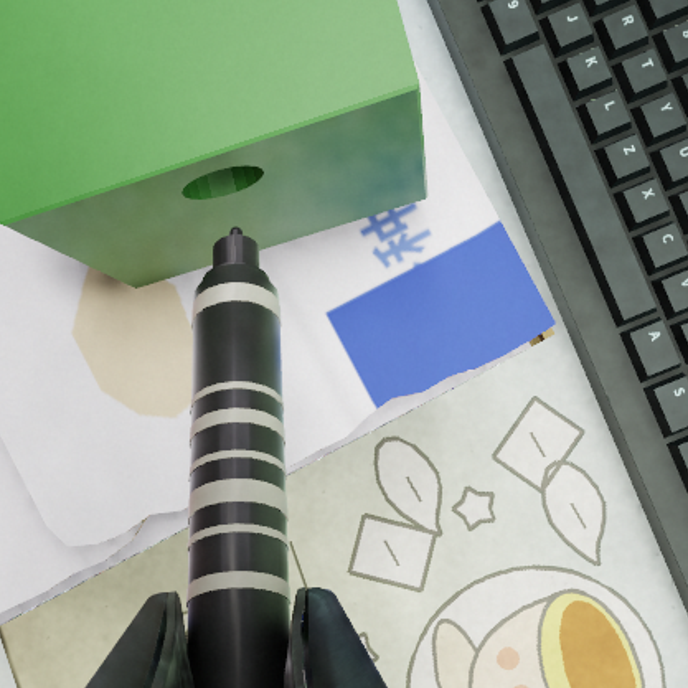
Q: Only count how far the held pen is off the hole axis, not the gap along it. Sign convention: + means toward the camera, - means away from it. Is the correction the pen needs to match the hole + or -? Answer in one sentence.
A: The correction is -.
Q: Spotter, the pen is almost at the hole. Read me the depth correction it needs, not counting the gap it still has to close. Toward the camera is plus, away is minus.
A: -6.7 mm
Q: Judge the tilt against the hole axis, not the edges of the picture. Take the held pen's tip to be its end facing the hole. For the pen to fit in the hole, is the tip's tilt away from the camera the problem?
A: Yes
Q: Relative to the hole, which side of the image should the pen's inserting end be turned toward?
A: Left
